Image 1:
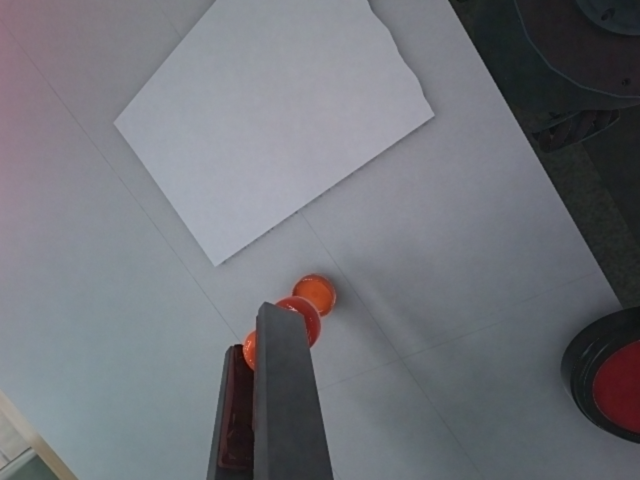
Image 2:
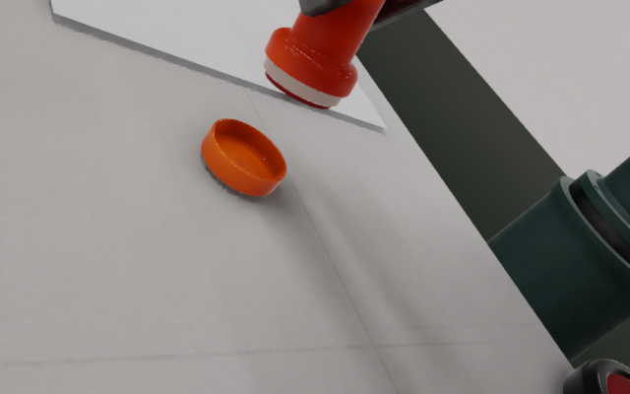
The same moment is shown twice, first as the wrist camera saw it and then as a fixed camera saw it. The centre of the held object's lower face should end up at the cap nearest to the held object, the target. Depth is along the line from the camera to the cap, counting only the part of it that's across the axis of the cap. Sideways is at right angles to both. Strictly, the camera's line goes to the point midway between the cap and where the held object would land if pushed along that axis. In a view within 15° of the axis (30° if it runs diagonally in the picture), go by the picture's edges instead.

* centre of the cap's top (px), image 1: (312,299)
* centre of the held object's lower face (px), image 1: (301,317)
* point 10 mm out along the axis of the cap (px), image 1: (307,307)
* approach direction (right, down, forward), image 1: [0.24, -0.27, 0.93]
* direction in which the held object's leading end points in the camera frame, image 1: [0.38, -0.15, 0.91]
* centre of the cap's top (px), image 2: (250,148)
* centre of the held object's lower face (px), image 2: (298,88)
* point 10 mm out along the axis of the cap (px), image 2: (269,123)
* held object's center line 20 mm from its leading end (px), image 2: (333,22)
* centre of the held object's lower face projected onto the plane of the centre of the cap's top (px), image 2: (254,147)
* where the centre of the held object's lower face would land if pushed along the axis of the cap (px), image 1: (313,296)
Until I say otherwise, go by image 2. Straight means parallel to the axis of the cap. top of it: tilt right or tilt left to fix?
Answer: right
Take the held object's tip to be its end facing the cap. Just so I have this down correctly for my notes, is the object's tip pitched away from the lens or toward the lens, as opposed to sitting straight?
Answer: Toward
